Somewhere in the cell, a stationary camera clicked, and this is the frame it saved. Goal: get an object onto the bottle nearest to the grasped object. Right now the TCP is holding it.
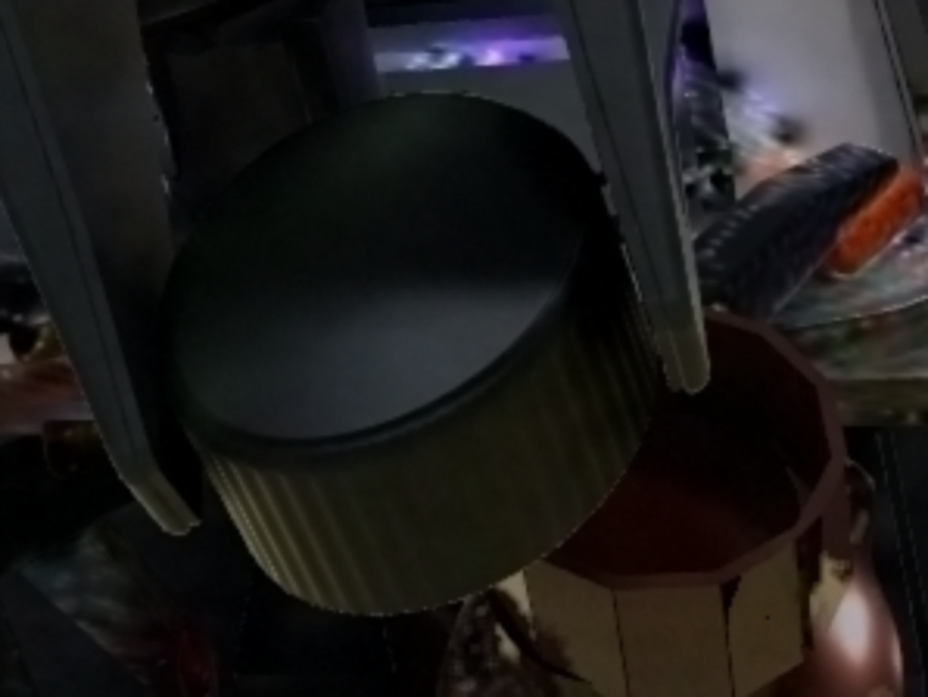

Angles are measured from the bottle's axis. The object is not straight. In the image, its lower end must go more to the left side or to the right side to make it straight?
left
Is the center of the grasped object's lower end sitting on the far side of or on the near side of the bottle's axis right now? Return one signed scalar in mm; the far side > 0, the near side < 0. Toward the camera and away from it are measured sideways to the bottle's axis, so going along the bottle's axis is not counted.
-6
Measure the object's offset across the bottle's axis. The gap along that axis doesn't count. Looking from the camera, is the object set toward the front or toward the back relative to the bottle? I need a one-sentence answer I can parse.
It is set toward the front.
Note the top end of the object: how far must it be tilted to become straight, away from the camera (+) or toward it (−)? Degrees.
3°
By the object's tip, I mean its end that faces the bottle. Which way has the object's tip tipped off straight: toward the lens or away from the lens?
Away from the lens, by 3°.
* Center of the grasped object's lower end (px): [445, 419]
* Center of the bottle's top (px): [652, 432]
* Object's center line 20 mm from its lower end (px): [376, 257]
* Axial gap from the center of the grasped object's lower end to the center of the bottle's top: 12 mm
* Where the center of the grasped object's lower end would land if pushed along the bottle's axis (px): [465, 510]
